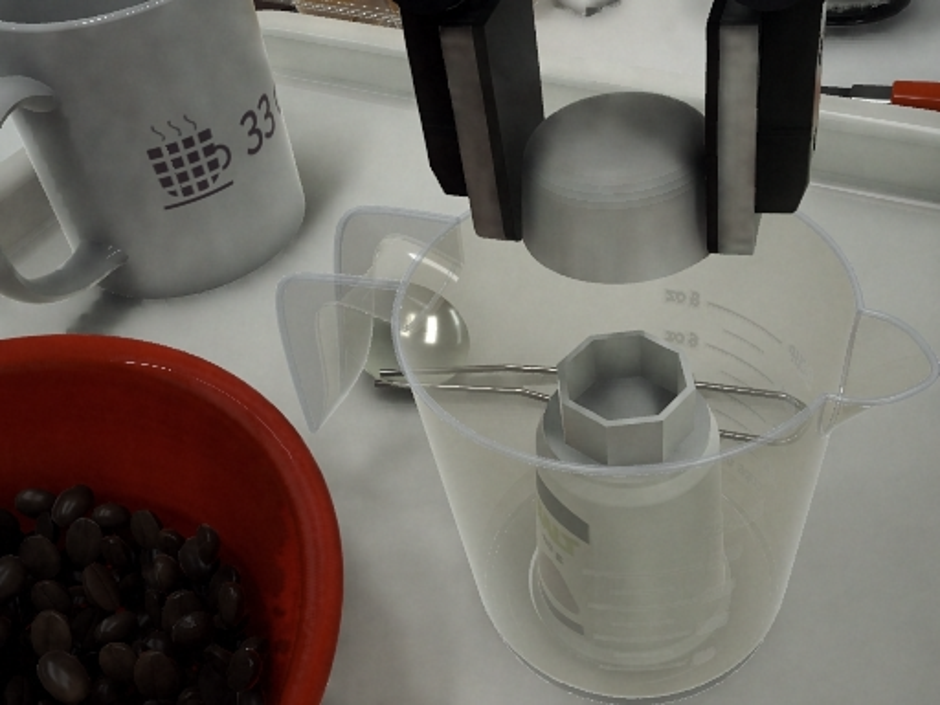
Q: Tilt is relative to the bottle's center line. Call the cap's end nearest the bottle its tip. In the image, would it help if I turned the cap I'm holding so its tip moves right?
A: No
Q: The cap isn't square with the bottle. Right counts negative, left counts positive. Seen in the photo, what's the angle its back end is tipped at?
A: 2°
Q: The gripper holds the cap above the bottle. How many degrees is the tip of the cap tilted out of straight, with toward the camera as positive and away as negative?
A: +2°
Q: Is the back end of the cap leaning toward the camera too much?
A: No
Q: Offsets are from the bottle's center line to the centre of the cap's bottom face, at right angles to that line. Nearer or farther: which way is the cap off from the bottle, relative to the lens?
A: Nearer
